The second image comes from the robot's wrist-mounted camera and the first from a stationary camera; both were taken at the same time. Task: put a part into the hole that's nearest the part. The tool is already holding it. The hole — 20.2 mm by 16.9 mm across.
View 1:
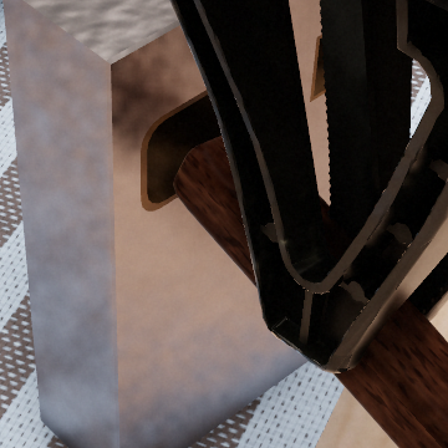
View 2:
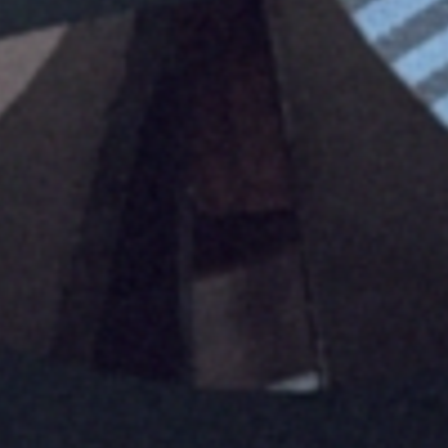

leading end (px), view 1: (209, 152)
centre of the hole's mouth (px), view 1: (196, 142)
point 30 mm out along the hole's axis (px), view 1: (340, 248)
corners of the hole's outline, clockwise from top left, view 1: (147, 130), (247, 70), (241, 152), (147, 211)
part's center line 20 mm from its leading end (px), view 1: (294, 248)
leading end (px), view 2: (252, 189)
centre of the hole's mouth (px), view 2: (238, 200)
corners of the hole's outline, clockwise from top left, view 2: (154, 172), (291, 130), (329, 232), (178, 280)
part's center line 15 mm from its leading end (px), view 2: (236, 92)
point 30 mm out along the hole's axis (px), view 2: (203, 47)
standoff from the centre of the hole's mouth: 4.9 mm
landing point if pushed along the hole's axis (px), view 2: (257, 211)
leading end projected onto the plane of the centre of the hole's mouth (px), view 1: (187, 136)
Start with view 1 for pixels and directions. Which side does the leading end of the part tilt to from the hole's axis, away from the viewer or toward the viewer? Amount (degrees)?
10° toward
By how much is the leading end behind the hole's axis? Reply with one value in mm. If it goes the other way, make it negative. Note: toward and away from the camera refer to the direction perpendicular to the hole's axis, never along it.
-3.2
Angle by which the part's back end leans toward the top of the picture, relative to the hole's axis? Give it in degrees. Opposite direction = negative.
-11
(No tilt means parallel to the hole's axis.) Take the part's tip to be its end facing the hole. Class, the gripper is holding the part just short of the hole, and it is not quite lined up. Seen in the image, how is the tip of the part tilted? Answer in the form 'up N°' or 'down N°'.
up 11°
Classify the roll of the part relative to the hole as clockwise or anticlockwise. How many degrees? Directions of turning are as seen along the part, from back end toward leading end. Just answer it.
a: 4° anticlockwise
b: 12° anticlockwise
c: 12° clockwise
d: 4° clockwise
c
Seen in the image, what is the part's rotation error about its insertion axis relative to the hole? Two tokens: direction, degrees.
clockwise 12
